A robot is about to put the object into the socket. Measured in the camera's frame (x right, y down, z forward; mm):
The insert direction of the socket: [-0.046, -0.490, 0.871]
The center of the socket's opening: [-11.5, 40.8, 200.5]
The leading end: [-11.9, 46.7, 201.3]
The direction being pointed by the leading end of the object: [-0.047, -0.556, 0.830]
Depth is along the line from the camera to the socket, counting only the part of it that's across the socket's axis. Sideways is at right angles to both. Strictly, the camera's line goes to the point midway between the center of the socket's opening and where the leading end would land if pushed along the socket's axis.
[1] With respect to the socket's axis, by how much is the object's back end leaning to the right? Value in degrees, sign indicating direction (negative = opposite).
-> 0
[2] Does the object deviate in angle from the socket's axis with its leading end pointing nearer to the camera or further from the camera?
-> Nearer
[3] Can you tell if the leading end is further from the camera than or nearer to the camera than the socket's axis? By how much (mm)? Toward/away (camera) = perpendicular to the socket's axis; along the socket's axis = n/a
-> 6 mm further
